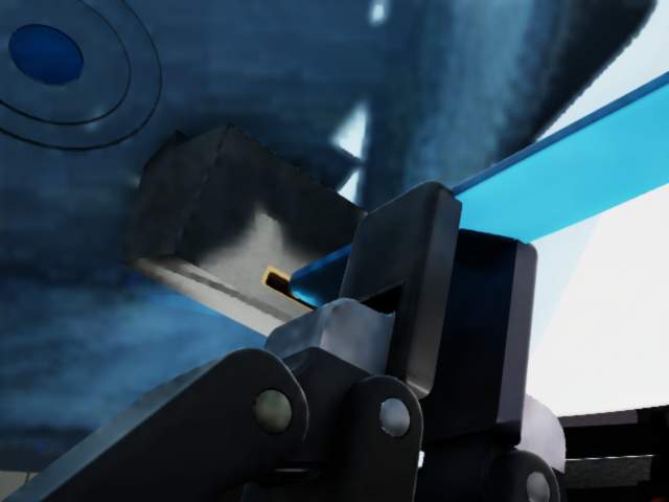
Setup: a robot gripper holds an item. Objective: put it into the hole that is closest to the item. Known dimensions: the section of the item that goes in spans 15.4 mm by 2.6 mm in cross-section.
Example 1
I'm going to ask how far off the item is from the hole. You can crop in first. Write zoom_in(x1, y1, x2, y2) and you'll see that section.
zoom_in(180, 200, 370, 390)
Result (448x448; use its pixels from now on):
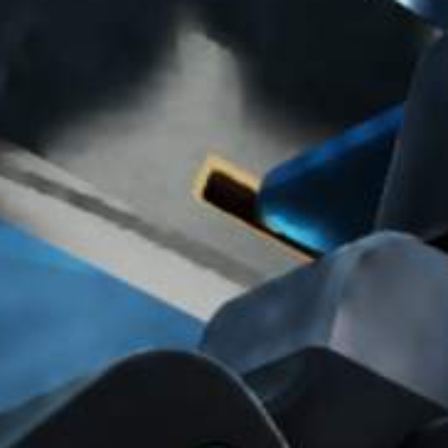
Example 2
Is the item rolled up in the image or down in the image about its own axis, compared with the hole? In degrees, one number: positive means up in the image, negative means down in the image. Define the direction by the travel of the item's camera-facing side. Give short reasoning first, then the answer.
Across its leading end, its midline runs from (251, 205) to (345, 254)
Matched to the hole, that would run from (251, 206) to (345, 253)
So it's rolled about 1° up in the image
Final answer: 1
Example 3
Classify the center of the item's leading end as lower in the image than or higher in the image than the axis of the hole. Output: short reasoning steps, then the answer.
Leading end at (299, 230), hole at (274, 214)
Gap along the axis ≈ 12.9 mm
Pushed straight in, it lands at (231, 232)
Its miss has a component of 16.3 px down in the image
Scale that way ≈ 9.78 px/mm
Offset = 16.3 / 9.78 = 1.7 mm
Final answer: lower
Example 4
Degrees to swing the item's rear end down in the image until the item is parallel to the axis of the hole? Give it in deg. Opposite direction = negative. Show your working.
Leading end at (299, 230)
10 mm back along its center line: (358, 201)
If it were straight, that would be at (357, 228)
The difference has a component of 26.3 px up in the image
At about 10.96 px/mm, that's 26.3 / 10.96 = 2.4 mm
Its rear end leans asin(2.4 / 10) = 14° that way, so its leading end points down in the image
Final answer: 14
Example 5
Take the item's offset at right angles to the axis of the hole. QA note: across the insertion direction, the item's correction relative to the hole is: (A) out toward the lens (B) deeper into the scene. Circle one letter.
B
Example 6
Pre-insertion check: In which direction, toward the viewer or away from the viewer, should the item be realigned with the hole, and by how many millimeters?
Away from the viewer, 5.2 mm
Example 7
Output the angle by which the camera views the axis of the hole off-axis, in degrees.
32 degrees
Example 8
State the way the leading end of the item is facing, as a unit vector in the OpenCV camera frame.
[-0.57, 0.31, 0.76]
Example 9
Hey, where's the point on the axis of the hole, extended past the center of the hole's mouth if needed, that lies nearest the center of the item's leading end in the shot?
(343, 211)
